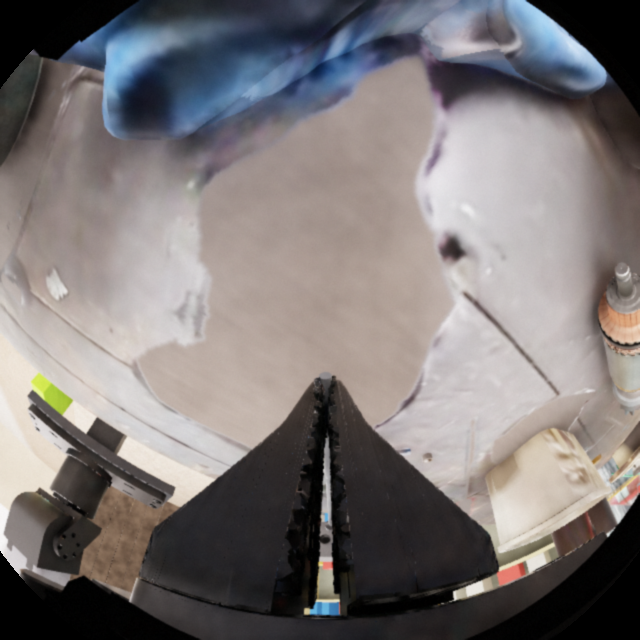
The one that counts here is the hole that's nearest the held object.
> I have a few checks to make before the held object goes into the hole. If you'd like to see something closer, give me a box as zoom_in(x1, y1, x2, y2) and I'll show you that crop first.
zoom_in(280, 480, 380, 580)
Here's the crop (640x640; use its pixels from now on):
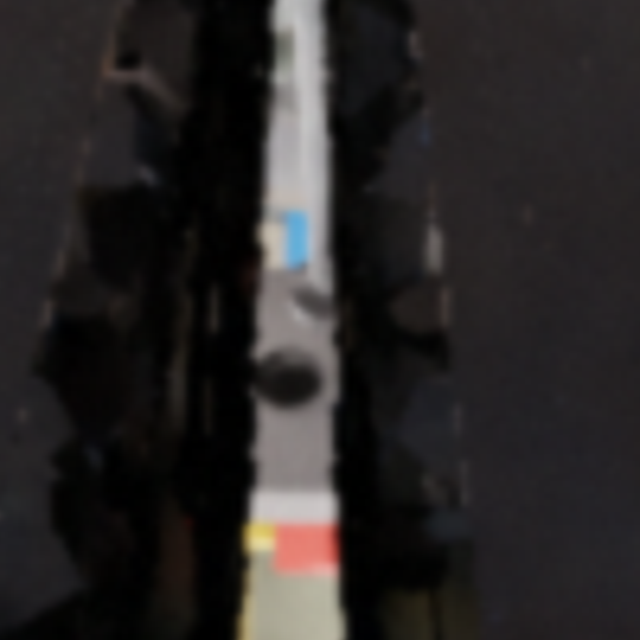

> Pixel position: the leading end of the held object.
(331, 301)

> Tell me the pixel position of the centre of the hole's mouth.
(287, 378)

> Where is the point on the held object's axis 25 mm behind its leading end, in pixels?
(324, 199)

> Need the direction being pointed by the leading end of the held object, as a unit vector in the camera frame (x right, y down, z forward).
[0.06, 0.91, 0.40]

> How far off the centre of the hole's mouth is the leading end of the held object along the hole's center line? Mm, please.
Hard to tell when looking along the axis: probably 25 to 49 mm. A side view would settle it.

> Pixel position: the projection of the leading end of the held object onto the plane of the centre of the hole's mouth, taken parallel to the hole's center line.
(341, 391)

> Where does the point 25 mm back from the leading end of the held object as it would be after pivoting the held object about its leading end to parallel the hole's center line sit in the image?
(323, 228)

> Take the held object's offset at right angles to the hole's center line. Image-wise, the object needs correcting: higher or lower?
Higher

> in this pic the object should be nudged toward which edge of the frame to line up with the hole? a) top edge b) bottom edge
a

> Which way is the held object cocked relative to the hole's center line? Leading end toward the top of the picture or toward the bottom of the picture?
down

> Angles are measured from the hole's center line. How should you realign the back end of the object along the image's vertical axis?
Tilt it down

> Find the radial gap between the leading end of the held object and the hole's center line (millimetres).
6.6
